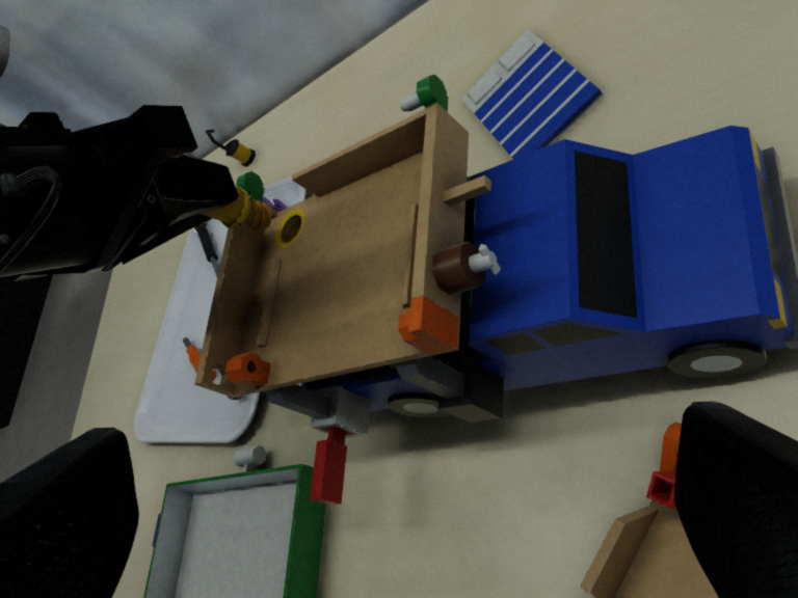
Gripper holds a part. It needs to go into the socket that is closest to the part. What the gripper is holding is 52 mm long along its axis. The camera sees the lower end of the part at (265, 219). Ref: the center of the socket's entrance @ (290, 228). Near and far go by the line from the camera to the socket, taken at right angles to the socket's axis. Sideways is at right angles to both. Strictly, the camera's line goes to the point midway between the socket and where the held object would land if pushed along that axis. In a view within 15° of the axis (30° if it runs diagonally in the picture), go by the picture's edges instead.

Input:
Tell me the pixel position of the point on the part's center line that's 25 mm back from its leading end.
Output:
(230, 206)
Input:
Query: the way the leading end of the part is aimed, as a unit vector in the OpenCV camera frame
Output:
[0.68, 0.22, 0.70]
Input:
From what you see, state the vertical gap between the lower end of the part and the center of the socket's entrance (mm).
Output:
18 mm
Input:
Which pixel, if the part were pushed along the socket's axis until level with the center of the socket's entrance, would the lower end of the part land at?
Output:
(286, 231)
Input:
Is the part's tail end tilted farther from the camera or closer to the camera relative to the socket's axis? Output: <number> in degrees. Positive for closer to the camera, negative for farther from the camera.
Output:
3
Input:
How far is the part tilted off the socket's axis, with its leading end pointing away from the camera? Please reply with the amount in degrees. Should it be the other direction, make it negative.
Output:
3
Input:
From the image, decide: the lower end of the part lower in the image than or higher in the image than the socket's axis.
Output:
lower
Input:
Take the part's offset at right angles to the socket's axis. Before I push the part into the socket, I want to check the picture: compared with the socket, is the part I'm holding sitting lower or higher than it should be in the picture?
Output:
lower
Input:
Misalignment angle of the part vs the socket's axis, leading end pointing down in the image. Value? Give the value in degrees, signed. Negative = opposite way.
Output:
-8
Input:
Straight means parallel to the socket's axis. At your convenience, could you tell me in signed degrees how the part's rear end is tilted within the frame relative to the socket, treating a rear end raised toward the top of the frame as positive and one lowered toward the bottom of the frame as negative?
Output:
-8°
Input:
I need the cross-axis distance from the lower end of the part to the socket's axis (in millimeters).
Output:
3 mm
